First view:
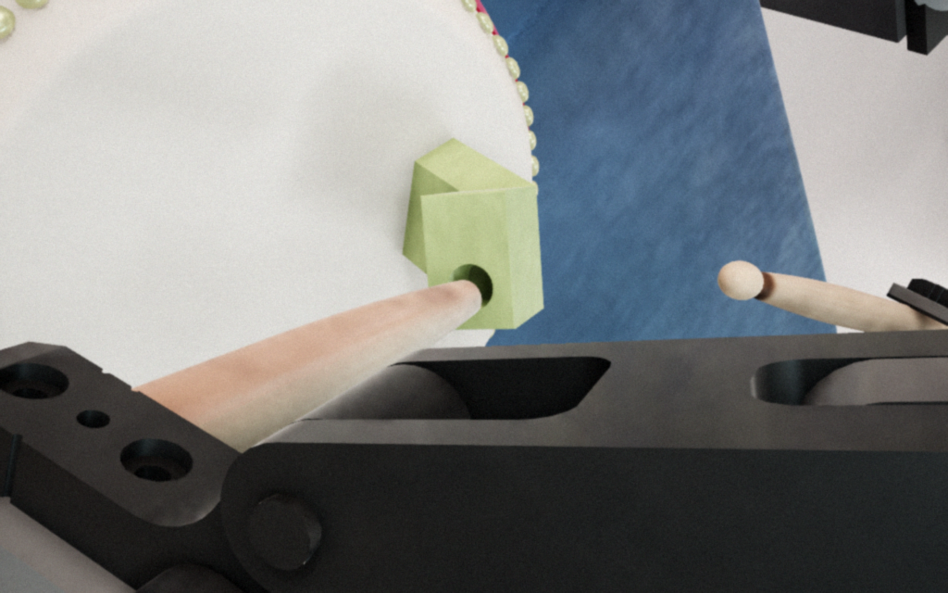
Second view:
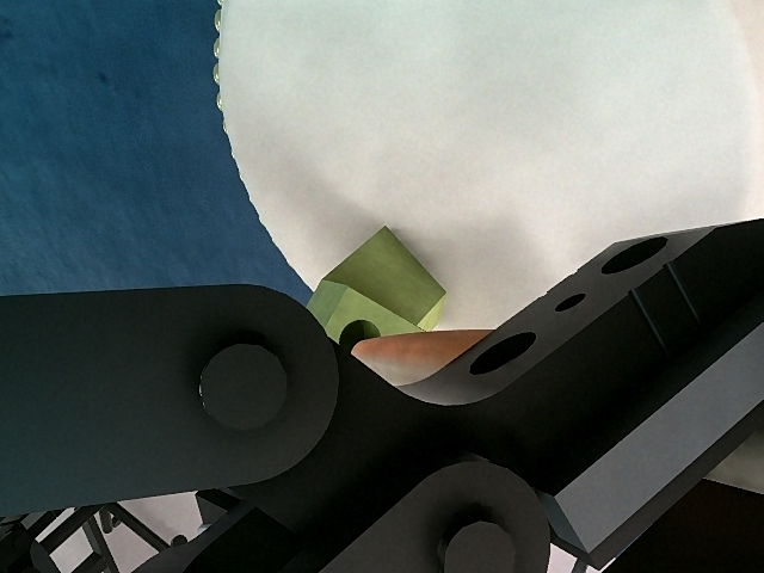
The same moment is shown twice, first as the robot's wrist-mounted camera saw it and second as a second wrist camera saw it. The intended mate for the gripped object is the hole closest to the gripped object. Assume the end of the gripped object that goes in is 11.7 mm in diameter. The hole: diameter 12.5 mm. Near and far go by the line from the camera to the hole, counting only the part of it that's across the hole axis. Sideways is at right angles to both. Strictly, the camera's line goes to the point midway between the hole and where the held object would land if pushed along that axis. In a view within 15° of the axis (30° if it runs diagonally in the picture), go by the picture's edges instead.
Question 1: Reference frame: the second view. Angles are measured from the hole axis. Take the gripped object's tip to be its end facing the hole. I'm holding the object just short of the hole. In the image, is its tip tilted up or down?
Down
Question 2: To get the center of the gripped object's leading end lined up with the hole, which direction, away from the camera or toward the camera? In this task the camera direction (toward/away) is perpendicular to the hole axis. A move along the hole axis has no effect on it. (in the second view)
away
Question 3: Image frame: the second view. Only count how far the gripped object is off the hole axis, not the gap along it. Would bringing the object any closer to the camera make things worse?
Yes
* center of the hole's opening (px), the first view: (470, 287)
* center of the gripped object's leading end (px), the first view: (467, 297)
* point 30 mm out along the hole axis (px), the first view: (428, 306)
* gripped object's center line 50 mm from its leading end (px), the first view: (359, 346)
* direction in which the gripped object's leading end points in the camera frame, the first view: [0.41, -0.19, 0.89]
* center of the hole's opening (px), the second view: (360, 341)
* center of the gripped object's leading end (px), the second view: (365, 357)
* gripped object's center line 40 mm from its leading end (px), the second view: (422, 364)
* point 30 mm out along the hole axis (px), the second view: (394, 358)
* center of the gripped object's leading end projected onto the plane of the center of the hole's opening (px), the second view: (352, 350)
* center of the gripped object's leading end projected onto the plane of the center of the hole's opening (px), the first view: (481, 290)
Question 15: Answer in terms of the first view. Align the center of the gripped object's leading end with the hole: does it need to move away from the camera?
yes
